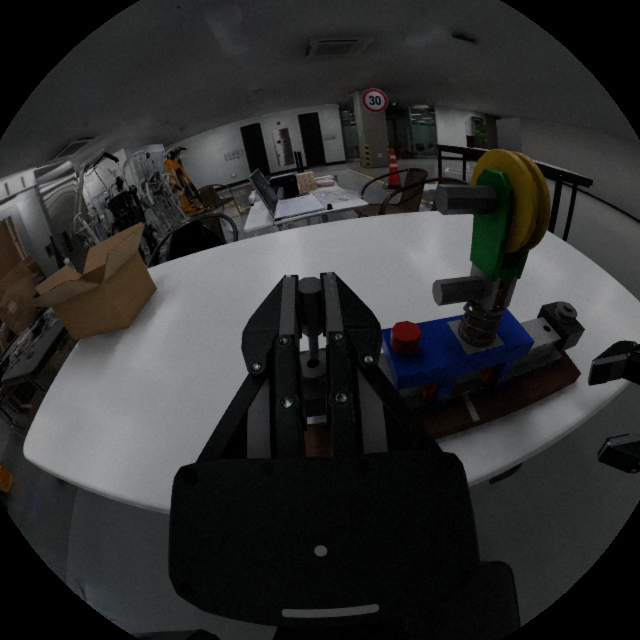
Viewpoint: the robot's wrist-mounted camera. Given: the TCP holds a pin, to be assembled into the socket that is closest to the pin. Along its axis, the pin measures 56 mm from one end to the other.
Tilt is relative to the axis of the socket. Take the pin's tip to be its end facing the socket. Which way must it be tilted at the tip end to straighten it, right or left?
right

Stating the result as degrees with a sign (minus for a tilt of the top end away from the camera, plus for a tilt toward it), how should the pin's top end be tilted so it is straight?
-4°

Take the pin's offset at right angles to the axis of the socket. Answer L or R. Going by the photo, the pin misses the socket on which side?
R

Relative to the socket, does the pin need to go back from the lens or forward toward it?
Forward toward the lens, 1.5 mm.

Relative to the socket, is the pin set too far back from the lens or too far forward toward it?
Too far back from the lens, 1.5 mm.

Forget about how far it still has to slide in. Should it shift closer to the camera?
Yes
